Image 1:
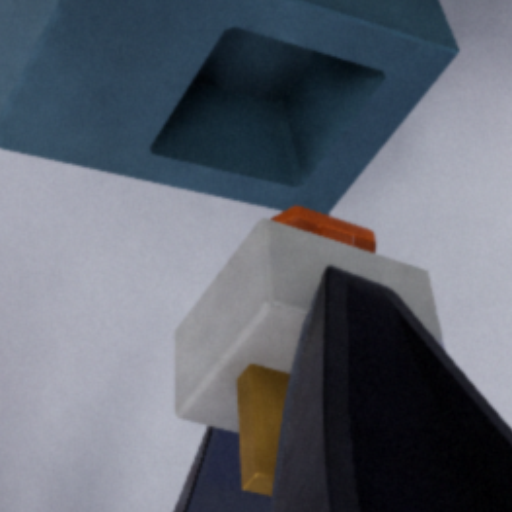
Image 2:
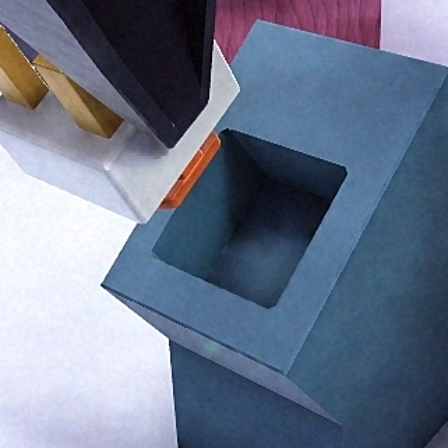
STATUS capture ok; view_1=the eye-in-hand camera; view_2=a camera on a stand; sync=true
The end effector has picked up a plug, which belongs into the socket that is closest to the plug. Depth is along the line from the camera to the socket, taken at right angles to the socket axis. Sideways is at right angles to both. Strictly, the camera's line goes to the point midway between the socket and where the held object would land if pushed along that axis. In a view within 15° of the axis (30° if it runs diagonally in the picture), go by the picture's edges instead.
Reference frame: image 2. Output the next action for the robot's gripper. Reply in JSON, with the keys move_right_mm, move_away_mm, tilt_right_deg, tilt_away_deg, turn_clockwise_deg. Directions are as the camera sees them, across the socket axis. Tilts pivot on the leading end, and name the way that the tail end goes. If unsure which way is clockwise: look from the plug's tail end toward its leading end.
{"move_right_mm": 5.4, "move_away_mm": -4.1, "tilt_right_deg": -7, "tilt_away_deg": -2, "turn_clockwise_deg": 0}
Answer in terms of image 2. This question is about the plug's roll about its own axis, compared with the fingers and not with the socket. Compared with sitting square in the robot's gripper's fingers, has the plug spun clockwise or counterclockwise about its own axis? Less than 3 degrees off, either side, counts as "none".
none
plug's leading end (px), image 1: (296, 263)
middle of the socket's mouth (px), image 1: (266, 113)
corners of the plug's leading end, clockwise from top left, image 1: (283, 197), (386, 231), (307, 322), (210, 293)
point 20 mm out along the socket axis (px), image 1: (291, 216)
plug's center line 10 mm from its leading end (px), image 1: (302, 320)
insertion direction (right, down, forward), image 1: [-0.18, -0.71, 0.68]
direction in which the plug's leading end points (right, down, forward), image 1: [-0.08, -0.67, 0.74]
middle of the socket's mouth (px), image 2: (246, 213)
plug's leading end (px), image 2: (148, 157)
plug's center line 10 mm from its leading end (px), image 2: (122, 119)
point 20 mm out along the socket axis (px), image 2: (195, 157)
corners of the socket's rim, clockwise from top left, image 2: (223, 126), (350, 168), (272, 311), (148, 255)
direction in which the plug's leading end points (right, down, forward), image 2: [0.38, 0.56, 0.74]
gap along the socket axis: 22.9 mm
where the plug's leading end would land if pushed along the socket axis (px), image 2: (210, 220)
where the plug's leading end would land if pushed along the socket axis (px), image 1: (269, 143)
